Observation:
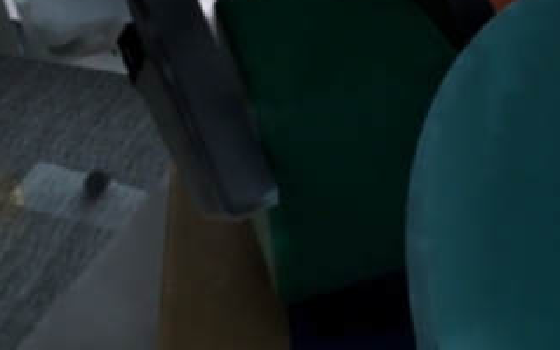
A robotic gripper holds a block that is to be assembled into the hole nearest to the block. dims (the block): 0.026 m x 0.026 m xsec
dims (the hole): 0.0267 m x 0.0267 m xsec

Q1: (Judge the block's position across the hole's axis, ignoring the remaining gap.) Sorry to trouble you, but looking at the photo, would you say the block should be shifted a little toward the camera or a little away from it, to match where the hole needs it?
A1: toward

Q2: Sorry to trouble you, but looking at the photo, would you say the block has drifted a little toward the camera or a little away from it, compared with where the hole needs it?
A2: away

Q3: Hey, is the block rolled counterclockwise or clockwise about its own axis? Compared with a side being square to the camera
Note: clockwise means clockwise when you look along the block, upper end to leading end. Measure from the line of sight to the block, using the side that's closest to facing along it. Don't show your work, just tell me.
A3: Counterclockwise

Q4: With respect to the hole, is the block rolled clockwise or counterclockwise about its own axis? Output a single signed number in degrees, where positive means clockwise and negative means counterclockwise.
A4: -12

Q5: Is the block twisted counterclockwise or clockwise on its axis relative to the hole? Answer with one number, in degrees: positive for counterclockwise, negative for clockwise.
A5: +12

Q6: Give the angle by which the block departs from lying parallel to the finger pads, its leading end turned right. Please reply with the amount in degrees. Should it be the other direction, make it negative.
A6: -2

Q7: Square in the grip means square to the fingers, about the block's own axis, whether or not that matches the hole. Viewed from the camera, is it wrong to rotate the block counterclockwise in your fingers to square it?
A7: No
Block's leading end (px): [338, 215]
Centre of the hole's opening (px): [393, 248]
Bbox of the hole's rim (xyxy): [297, 173, 507, 339]
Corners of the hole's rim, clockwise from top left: [297, 193], [456, 173], [507, 313], [314, 339]
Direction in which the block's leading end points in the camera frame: [0.05, 0.84, 0.54]
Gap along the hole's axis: 2 mm
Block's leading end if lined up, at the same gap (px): [392, 237]
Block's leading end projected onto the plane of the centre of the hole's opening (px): [338, 225]
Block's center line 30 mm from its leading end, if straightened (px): [327, 60]
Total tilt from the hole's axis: 1 deg
